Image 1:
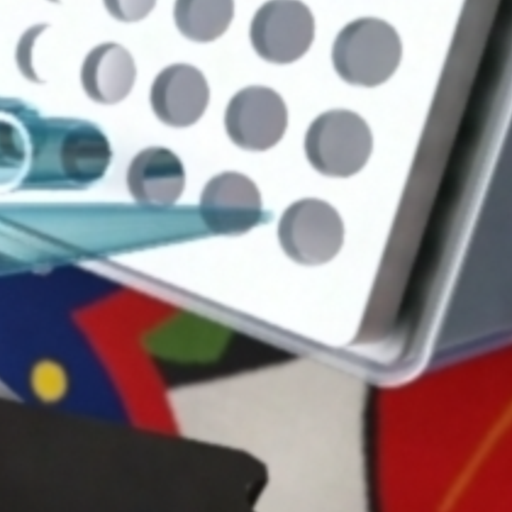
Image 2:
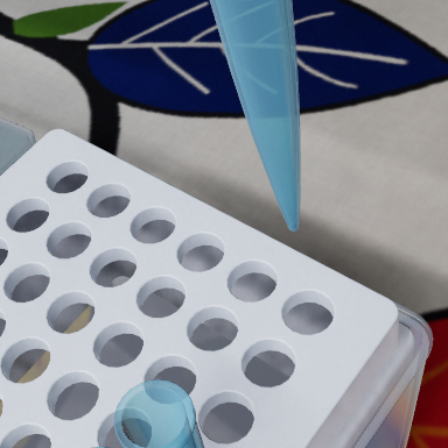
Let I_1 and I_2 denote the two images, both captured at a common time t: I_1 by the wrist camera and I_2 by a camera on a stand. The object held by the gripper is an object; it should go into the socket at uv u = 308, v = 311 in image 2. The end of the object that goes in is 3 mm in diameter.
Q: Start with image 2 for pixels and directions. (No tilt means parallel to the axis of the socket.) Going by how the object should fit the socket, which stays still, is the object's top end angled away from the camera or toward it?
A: The top end is angled 12 degrees toward the camera.
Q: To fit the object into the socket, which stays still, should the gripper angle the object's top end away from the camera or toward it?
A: Angle the top end 12 degrees away from the camera.
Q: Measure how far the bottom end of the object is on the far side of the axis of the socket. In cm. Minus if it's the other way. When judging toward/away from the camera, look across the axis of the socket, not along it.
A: 0.36
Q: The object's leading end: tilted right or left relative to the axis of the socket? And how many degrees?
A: 2° right
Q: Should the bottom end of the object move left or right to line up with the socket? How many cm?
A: 0.11 cm right
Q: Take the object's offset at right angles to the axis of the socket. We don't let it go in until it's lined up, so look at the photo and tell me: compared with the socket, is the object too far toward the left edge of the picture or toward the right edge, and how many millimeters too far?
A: Toward the left edge, 1.1 mm
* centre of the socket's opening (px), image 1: (310, 232)
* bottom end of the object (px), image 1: (269, 216)
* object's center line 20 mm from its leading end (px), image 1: (139, 227)
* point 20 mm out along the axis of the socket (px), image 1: (229, 238)
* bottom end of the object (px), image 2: (293, 226)
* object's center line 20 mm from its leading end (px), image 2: (280, 155)
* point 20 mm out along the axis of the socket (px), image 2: (302, 233)
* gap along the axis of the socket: 1.70 cm
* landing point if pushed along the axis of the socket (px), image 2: (299, 291)
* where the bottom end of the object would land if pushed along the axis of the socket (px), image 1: (336, 212)
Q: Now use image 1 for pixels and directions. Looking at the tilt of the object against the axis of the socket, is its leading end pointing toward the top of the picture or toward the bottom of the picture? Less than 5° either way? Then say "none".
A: none
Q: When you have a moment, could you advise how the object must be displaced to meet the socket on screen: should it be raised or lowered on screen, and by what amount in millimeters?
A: Lowered, 2.1 mm
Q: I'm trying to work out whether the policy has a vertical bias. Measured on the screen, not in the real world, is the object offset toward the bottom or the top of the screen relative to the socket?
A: Top
